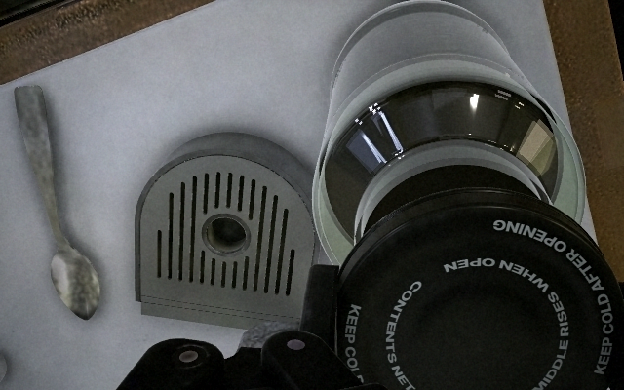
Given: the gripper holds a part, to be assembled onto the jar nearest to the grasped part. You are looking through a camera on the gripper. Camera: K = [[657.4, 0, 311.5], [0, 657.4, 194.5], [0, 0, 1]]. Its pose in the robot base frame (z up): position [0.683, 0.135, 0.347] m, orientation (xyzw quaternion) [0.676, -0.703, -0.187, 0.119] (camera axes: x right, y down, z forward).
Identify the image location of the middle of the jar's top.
[456, 253]

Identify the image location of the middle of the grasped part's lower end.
[469, 320]

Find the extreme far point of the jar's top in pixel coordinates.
[474, 335]

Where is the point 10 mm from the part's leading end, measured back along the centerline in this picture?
[476, 342]

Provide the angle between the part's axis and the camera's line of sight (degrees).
31°

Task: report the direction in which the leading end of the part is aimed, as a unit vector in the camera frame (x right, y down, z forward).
[0.06, -0.32, 0.94]

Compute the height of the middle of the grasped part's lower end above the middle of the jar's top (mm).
37.6 mm

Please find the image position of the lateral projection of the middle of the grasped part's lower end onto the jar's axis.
[474, 331]

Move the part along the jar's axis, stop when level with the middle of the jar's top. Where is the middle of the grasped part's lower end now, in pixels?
[452, 243]

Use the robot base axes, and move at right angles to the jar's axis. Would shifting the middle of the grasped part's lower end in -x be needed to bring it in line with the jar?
yes

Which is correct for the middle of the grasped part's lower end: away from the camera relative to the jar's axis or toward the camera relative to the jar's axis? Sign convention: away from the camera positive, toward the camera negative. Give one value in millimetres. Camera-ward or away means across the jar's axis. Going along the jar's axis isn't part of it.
-3.5

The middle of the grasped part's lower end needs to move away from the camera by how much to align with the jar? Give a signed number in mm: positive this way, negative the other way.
3.5

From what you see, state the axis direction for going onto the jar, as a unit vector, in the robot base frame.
[0.00, 0.00, -1.00]

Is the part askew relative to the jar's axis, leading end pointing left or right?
left

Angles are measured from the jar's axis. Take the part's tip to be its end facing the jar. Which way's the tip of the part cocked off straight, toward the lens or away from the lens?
Away

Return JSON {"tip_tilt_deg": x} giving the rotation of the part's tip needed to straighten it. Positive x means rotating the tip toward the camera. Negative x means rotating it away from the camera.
{"tip_tilt_deg": 6}

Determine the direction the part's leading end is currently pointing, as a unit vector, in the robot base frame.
[-0.11, 0.03, -0.99]

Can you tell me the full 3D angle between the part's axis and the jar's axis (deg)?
6°
